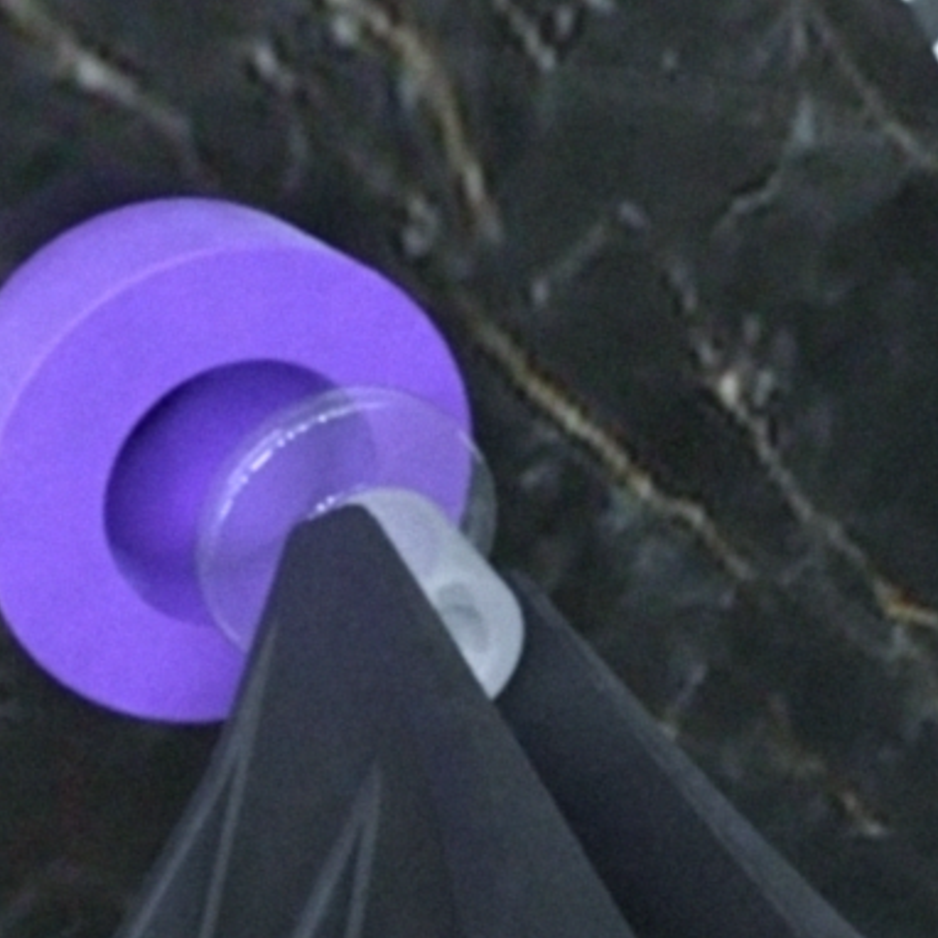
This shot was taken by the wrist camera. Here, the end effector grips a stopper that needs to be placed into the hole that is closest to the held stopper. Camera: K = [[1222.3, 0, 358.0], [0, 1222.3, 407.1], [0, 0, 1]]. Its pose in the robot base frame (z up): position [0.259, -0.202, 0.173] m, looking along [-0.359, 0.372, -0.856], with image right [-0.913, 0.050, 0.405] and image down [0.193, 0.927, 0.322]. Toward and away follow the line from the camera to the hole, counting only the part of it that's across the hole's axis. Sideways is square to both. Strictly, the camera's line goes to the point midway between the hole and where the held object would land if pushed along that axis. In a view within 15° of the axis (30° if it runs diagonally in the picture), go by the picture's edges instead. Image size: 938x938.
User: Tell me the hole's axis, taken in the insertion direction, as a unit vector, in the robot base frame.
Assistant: [0.00, 0.00, -1.00]

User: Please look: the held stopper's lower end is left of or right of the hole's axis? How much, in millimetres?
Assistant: 6 mm right

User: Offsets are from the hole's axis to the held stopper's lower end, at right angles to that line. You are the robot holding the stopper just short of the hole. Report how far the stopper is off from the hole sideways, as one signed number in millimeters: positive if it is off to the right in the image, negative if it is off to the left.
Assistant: +6 mm

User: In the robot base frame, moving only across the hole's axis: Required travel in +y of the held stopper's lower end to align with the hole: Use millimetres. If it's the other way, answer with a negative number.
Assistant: 2

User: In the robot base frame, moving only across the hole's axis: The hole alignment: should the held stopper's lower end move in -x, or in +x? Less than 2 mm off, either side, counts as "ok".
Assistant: +x

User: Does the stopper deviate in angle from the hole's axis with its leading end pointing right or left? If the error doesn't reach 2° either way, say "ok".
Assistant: Right

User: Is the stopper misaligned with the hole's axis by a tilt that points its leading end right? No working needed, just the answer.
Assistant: Yes

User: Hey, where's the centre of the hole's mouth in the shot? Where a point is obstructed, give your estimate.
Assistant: [247, 497]

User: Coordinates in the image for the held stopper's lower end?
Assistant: [340, 525]

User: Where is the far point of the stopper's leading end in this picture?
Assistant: [420, 616]

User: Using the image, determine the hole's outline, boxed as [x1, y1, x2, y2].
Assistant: [103, 358, 378, 627]

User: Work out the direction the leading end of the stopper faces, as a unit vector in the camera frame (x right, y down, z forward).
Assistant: [-0.36, -0.35, 0.86]

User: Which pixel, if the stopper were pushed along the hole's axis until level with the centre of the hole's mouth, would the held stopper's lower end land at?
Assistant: [291, 475]
